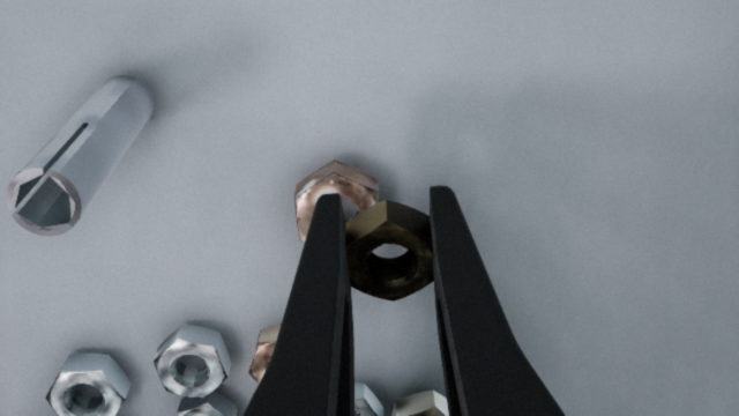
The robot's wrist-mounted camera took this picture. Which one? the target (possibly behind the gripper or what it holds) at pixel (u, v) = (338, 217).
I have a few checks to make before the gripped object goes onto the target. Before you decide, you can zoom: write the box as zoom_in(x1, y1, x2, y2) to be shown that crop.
zoom_in(230, 0, 560, 330)
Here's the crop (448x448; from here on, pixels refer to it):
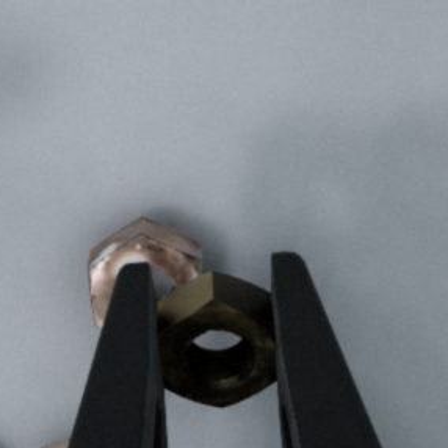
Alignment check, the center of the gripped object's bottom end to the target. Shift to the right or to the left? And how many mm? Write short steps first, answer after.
Leading end at [216, 322], target at [147, 295]
Gap along the axis ≈ 18.2 mm
Pushed straight on, it lands at [212, 264]
Its miss has a component of 65.6 px to the right
Scale that way ≈ 7.18 px/mm
Offset = 65.6 / 7.18 = 9.1 mm
=> 9.1 mm left
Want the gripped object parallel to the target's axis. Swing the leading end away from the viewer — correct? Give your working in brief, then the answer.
If it were straight, the gripped object would be seen about 26° from end-on
It's seen about 38° from end-on
Its back end leans 38 - 26 = 12° away from the viewer, so its leading end points toward the viewer
=> yes
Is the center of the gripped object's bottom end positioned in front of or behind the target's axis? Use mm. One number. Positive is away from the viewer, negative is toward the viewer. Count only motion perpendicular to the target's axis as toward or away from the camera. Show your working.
Leading end at [216, 322], target at [147, 295]
Gap along the axis ≈ 18.2 mm
Pushed straight on, it lands at [212, 264]
Its miss has a component of 30.5 px toward the viewer
Scale that way ≈ 6.55 px/mm
Offset = 30.5 / 6.55 = 4.7 mm
=> -4.7
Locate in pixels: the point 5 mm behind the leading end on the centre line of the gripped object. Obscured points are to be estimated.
[217, 347]
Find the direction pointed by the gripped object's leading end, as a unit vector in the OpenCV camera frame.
[-0.01, -0.58, 0.81]
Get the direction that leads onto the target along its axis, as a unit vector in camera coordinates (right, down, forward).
[-0.01, -0.41, 0.91]
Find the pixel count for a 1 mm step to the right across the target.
7.1
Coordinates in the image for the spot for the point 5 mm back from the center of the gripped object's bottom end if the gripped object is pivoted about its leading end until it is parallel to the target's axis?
[217, 340]
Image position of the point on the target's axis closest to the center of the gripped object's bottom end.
[143, 355]
